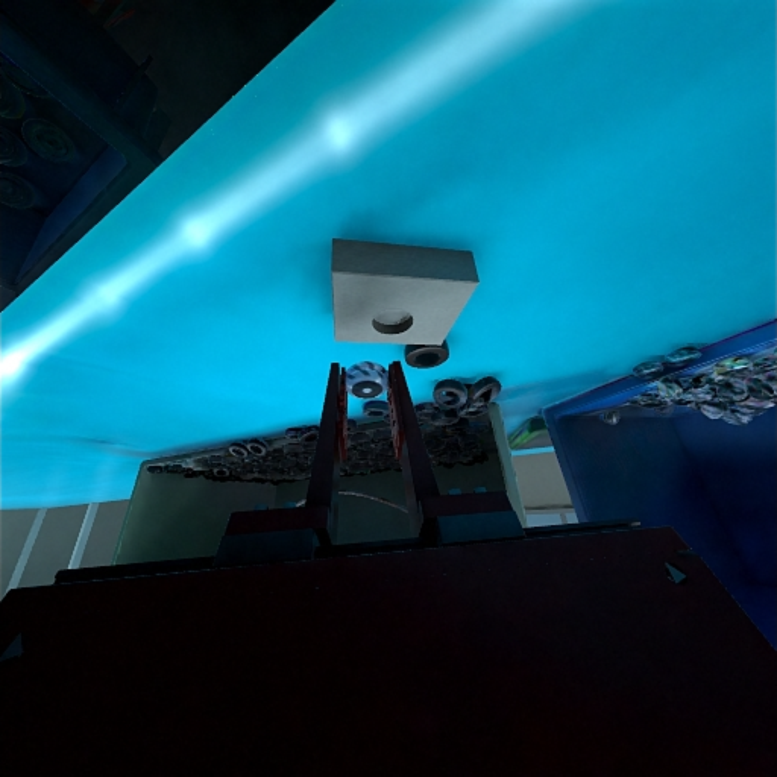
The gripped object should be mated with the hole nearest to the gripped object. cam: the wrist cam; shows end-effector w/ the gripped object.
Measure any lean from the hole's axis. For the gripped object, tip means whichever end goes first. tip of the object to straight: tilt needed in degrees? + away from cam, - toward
-12°

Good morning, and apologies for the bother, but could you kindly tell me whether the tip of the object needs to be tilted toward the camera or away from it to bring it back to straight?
Toward

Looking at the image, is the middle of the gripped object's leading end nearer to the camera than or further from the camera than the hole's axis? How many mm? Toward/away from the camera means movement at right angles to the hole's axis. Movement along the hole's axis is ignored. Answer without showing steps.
1.9 mm nearer

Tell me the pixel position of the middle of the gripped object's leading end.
(366,371)

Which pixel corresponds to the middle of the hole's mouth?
(392,322)

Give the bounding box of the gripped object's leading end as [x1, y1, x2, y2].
[347, 359, 385, 382]

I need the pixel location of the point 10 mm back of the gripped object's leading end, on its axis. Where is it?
(367,387)

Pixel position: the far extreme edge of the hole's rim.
(392,334)

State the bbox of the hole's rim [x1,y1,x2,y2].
[371, 309, 413, 334]

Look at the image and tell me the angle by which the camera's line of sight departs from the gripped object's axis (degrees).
52

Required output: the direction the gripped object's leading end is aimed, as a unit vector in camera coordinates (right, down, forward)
[-0.08, -0.82, 0.56]

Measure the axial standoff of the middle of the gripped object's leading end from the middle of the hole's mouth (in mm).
31.4

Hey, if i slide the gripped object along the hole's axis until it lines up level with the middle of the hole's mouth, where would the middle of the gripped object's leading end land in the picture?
(364,322)
